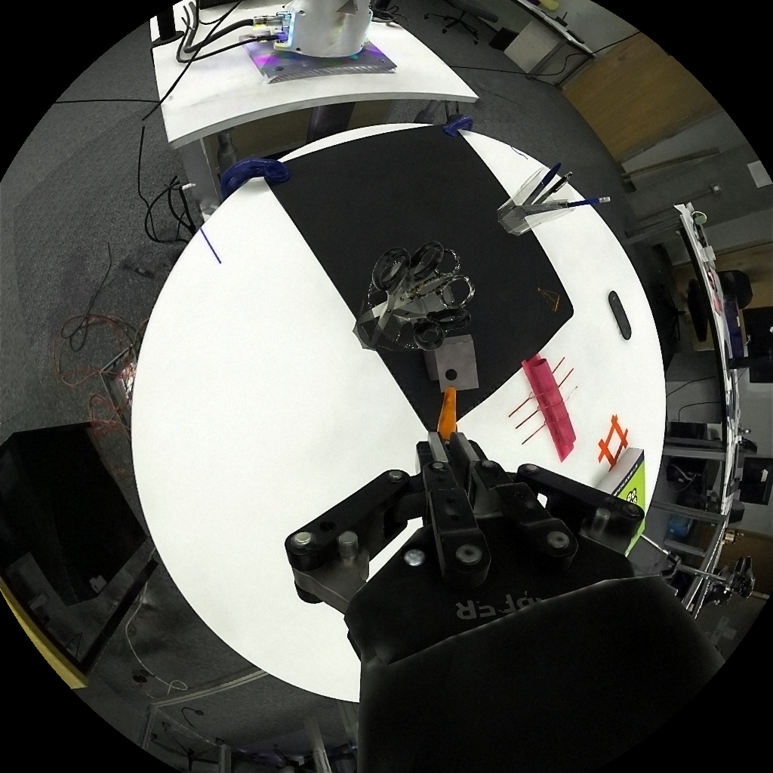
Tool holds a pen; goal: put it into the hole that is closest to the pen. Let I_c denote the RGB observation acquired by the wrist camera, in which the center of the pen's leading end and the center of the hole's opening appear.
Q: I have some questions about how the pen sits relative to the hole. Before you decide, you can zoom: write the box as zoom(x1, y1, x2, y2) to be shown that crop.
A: zoom(400, 330, 500, 430)
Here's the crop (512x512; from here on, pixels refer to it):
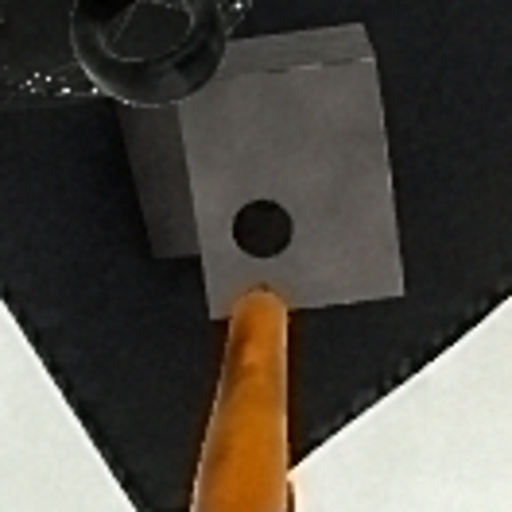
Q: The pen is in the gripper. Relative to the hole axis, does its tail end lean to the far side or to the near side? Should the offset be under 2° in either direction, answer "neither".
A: neither
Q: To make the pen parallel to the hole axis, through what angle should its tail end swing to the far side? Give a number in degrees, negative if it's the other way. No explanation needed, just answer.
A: 0
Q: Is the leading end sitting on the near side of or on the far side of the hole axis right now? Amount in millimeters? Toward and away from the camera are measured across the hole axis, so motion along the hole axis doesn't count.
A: 8 mm to the far side
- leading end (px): [262, 287]
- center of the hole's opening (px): [262, 229]
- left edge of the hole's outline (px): [232, 227]
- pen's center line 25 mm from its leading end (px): [258, 329]
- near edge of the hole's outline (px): [264, 199]
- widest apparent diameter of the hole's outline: 61 px
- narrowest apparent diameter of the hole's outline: 58 px
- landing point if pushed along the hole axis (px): [263, 268]
